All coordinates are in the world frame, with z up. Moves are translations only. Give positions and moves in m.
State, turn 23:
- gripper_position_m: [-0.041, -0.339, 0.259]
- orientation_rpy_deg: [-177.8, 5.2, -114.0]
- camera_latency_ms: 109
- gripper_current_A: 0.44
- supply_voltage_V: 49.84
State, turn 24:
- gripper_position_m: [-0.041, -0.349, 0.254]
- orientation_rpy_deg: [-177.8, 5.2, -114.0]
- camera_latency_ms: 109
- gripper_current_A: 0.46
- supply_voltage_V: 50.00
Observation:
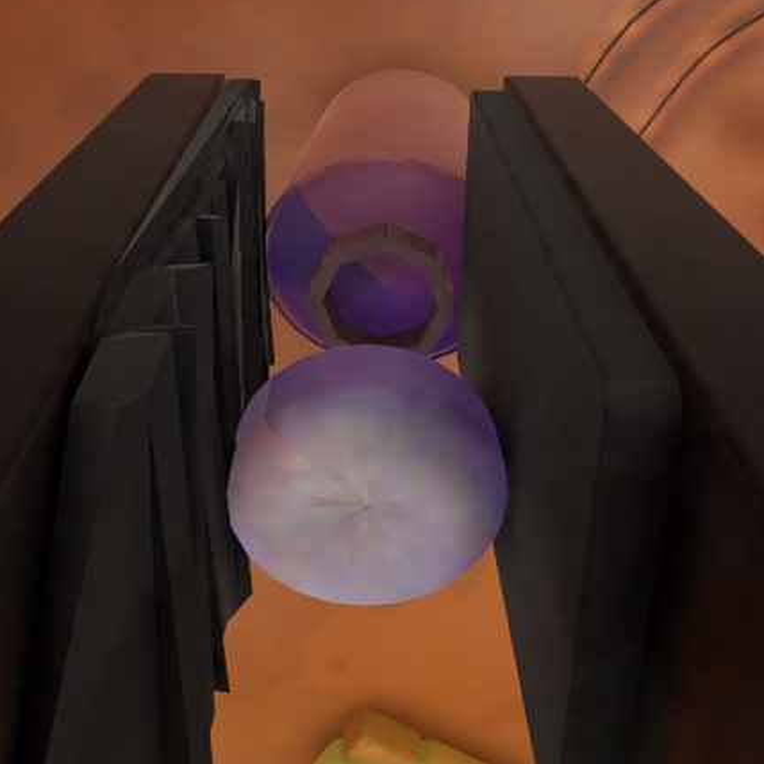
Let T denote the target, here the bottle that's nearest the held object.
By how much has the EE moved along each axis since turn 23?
[0.000, -0.010, -0.005]

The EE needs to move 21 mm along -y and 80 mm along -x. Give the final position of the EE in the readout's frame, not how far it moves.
[-0.121, -0.370, 0.254]
